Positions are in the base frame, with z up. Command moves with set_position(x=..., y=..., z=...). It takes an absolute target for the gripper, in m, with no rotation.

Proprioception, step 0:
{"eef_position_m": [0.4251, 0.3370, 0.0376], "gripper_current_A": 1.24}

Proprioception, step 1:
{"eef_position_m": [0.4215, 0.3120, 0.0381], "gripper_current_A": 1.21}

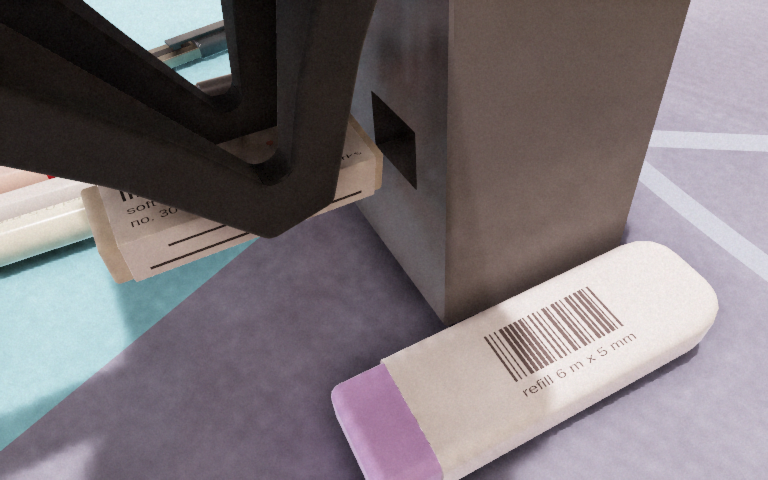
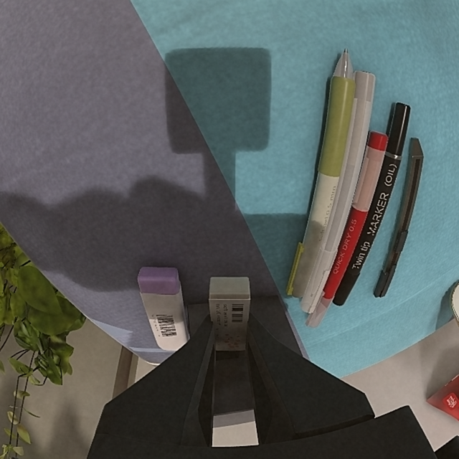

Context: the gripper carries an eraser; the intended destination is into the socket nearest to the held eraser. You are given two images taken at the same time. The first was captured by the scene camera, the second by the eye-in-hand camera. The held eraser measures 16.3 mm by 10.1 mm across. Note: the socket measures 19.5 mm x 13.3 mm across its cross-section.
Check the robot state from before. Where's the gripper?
[0.4215, 0.3120, 0.0381]
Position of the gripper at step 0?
[0.4251, 0.3370, 0.0376]
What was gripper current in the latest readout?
1.21 A
